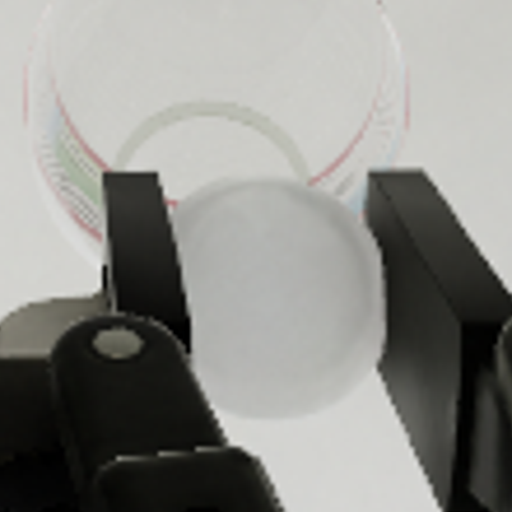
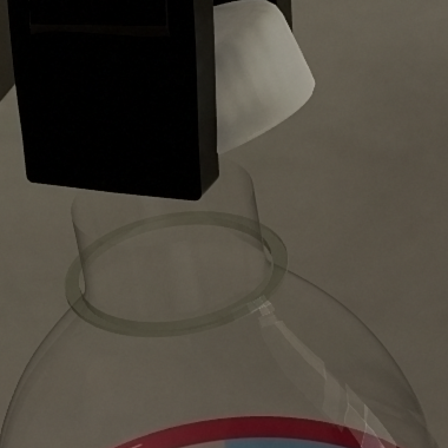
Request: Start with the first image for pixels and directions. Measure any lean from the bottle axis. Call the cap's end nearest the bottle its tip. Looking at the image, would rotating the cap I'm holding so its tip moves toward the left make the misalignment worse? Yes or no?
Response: Yes

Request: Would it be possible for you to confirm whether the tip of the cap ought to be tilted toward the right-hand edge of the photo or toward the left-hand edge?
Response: It ought to be tilted toward the right-hand edge.

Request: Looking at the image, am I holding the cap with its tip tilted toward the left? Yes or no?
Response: Yes

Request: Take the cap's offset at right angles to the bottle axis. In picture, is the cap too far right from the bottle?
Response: Yes

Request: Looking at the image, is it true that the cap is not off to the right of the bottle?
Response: No

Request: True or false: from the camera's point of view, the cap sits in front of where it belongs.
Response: False

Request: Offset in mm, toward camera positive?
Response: -5.0 mm

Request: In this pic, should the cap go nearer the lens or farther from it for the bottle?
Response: Nearer

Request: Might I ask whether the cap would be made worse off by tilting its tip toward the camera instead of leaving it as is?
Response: No
